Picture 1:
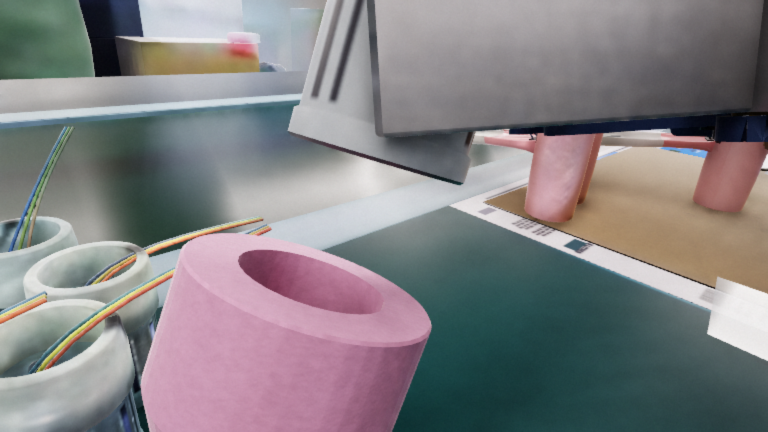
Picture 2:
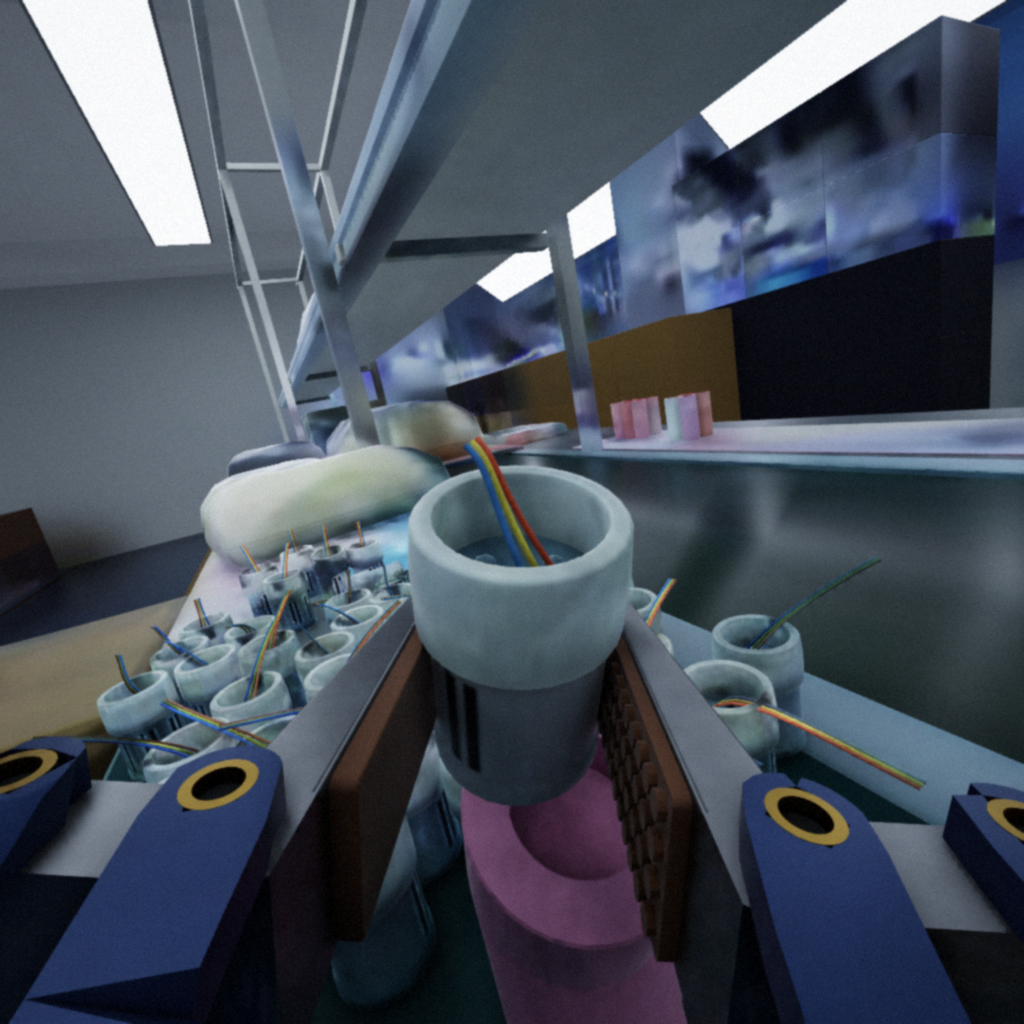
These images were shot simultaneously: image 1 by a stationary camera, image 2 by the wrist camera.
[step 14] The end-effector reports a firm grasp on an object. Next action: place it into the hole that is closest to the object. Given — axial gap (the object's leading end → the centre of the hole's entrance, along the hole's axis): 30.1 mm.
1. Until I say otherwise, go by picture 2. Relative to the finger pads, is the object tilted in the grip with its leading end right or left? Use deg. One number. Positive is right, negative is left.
0.3

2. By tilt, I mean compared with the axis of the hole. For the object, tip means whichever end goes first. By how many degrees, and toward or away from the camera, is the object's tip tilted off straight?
3.4 degrees, toward the camera.
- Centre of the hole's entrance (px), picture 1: [314, 278]
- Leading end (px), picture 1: [376, 160]
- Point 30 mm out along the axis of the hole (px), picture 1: [357, 154]
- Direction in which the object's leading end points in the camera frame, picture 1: [-0.28, 0.95, 0.13]
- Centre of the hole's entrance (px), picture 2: [578, 797]
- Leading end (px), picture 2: [516, 725]
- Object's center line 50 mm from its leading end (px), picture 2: [520, 524]
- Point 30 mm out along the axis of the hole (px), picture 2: [589, 725]
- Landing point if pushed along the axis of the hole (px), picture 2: [515, 796]
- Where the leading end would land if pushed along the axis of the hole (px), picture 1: [324, 305]

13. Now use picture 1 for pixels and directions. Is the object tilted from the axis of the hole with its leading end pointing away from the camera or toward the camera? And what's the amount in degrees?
Away, 0.6°

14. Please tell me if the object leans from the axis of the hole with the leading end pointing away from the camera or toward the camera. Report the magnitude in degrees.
Away, 0.6°
